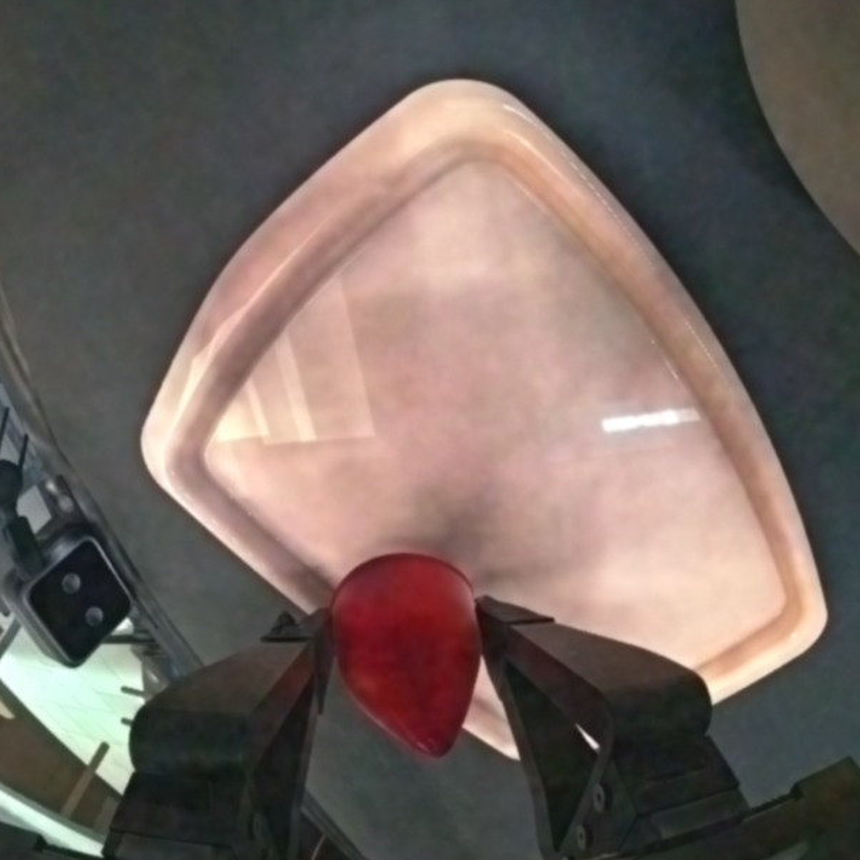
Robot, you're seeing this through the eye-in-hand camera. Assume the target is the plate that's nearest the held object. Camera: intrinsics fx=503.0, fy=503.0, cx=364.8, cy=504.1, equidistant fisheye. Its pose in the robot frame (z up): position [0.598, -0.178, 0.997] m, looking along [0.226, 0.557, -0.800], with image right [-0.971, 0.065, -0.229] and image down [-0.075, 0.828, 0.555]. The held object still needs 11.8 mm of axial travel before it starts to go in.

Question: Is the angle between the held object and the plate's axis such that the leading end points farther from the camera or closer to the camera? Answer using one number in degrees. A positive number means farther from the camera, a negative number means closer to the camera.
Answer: 1
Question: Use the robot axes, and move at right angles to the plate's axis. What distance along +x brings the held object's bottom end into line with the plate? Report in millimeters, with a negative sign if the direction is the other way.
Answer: -33.8
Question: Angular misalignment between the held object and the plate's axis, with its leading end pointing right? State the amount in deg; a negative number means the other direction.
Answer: -14
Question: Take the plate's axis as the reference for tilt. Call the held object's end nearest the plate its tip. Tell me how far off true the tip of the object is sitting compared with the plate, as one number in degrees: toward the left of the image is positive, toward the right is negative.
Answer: 14°
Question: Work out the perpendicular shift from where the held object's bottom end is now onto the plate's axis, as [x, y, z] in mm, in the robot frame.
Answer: [-33.8, -9.6, 0.0]
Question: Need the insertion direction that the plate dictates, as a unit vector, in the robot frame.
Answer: [0.00, 0.00, -1.00]
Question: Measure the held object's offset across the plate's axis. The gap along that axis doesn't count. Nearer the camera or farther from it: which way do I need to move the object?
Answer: Nearer the camera.
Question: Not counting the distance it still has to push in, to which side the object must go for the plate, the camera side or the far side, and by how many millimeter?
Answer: To the camera side, 10.3 mm.
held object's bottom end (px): (404, 605)
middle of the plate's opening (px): (525, 564)
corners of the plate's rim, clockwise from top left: (468, 86), (818, 633), (520, 763), (143, 467)
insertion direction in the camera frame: [0.23, -0.56, 0.80]
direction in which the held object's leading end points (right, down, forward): [-0.02, -0.55, 0.83]
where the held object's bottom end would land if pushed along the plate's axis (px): (411, 578)
